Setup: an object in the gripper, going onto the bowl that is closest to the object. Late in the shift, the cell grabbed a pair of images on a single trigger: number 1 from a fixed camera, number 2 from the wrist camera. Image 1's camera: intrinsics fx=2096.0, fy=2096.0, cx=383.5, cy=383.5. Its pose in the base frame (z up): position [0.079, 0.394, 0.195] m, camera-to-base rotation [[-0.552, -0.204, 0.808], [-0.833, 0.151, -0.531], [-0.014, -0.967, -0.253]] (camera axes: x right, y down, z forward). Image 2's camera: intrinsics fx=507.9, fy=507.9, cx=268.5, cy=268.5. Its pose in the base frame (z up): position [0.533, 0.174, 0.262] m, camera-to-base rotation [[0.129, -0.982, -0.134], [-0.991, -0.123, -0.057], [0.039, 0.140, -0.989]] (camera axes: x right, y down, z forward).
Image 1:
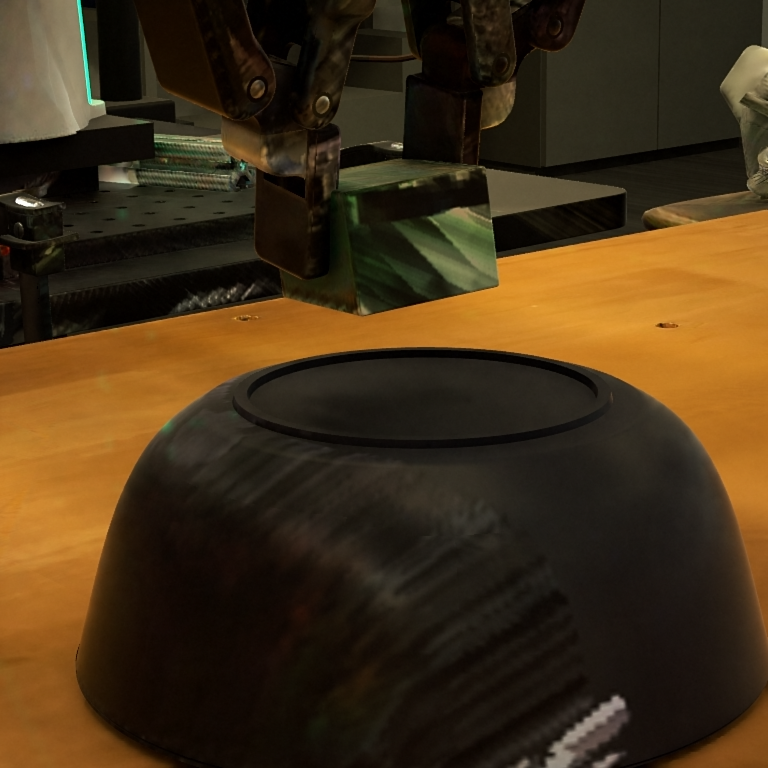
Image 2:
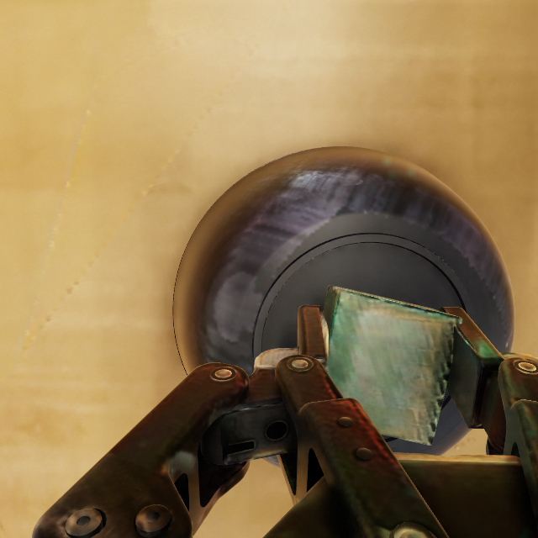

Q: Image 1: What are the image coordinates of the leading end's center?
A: [389, 293]
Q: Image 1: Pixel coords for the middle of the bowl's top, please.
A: [419, 397]
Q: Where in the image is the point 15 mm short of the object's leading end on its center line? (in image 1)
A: [382, 230]
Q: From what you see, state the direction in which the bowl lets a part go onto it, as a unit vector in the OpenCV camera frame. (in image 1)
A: [0.01, 0.97, 0.25]
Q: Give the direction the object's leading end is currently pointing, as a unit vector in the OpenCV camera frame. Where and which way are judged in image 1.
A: [0.12, 0.97, 0.22]
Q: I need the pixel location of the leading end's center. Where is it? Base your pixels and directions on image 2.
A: [368, 351]
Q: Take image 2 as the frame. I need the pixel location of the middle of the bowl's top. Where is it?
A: [362, 346]
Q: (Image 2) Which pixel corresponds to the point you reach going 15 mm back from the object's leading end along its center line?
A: [376, 360]
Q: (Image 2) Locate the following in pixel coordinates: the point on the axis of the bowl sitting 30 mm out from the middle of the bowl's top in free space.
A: [381, 371]
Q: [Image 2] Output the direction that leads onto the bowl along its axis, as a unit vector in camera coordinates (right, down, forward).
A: [-0.04, -0.14, 0.99]
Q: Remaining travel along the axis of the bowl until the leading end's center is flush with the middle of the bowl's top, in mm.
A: 25.4 mm
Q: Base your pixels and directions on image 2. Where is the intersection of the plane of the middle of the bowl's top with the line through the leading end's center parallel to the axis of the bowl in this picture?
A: [353, 332]
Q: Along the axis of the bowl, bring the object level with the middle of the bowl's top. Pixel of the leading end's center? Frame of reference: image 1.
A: [391, 396]
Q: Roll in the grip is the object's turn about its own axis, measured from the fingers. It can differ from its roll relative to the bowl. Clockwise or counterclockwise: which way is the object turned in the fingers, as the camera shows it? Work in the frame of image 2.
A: clockwise
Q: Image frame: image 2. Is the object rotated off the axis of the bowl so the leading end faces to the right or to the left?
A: right
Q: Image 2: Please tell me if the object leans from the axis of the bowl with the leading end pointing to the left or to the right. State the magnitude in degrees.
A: right, 3°
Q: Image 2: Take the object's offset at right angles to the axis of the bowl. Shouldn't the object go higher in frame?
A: No
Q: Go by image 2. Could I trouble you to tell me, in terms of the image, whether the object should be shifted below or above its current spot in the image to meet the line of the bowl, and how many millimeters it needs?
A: Below, 5.8 mm
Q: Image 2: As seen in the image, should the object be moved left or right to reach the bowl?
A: Right
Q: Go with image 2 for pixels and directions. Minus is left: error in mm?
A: -3.9 mm
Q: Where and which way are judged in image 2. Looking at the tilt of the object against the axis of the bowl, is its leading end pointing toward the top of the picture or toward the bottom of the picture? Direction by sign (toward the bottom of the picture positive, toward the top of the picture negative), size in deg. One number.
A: 5
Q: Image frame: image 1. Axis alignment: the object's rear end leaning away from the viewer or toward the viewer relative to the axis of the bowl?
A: away
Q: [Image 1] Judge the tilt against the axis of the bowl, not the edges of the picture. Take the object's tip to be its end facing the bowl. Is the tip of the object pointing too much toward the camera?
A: Yes
